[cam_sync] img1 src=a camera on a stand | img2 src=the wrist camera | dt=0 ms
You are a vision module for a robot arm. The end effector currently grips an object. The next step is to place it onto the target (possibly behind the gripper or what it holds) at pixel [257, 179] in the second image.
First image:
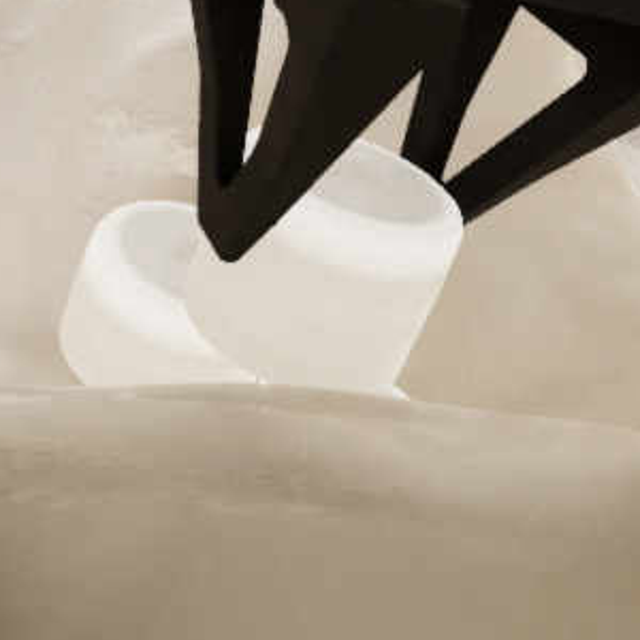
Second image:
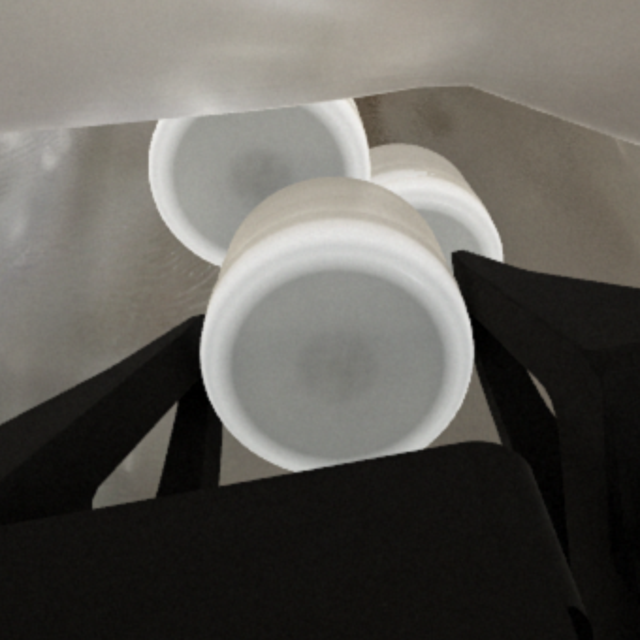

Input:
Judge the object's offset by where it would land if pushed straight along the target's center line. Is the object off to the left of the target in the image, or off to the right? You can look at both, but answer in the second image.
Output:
It's off to the right.
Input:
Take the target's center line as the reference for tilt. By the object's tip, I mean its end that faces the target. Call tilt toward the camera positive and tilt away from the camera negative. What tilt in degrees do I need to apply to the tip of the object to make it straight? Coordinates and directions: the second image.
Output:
+4°
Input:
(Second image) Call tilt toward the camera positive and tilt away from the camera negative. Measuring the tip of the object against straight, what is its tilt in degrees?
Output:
-4°
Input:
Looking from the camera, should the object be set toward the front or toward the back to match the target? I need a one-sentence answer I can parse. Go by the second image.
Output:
It should be set toward the front.
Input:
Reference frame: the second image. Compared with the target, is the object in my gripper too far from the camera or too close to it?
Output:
It's too far from the camera.
